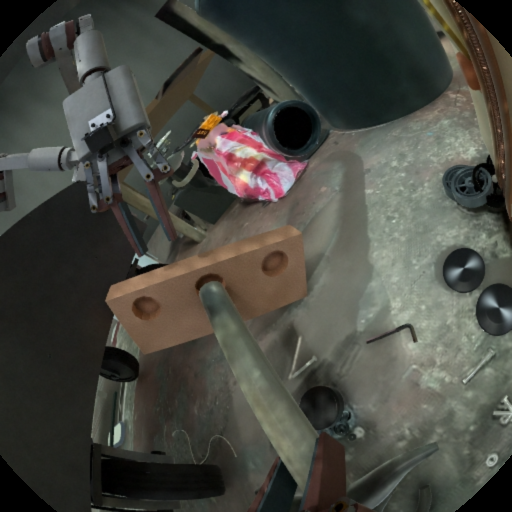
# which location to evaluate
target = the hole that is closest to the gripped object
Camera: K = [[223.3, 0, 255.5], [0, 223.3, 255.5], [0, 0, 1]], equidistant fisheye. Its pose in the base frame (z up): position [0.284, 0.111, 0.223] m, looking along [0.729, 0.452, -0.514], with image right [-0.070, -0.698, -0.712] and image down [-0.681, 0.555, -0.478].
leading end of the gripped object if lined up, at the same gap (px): (211, 290)
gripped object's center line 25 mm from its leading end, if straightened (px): (215, 304)
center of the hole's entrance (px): (210, 287)
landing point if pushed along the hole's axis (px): (210, 287)

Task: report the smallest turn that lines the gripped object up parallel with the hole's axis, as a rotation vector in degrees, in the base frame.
[-4, 10, 3]
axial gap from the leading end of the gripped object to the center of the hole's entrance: 6.3 mm
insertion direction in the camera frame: [-0.33, -0.42, 0.85]

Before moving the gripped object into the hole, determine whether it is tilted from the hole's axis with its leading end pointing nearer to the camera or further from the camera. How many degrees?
11° nearer
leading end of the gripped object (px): (211, 290)

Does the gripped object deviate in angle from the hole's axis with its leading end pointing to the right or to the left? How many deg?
5° left

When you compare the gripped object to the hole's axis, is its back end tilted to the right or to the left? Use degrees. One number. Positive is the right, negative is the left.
5
